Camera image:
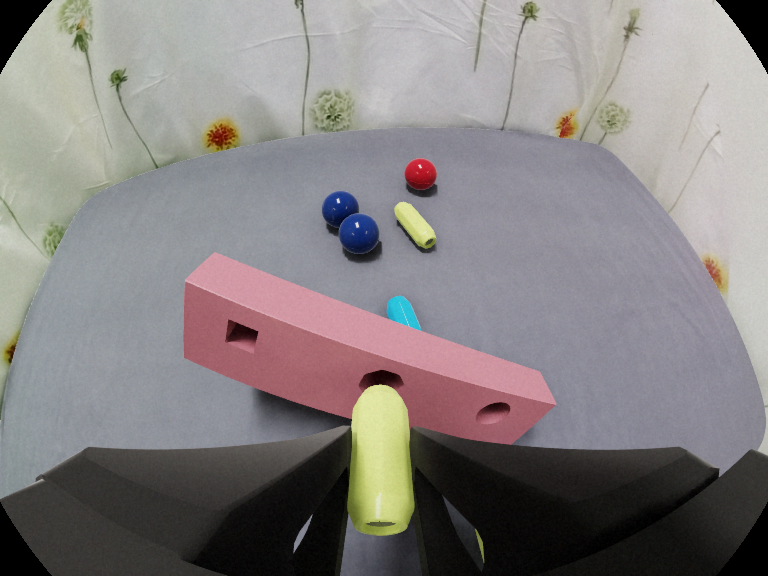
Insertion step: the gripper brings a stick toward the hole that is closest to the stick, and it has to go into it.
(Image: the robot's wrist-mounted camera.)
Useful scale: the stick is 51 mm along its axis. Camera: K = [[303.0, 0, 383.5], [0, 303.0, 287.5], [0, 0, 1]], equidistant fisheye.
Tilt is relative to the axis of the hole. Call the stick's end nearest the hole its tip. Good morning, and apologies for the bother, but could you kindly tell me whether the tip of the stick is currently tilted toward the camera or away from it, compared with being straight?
Away

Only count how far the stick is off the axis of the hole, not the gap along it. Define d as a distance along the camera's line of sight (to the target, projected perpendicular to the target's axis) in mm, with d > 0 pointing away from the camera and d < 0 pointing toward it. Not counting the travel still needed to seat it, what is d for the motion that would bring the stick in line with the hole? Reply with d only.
11

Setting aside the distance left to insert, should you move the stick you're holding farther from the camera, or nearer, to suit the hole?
Farther

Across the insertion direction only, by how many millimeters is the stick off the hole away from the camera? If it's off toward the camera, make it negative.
-11 mm
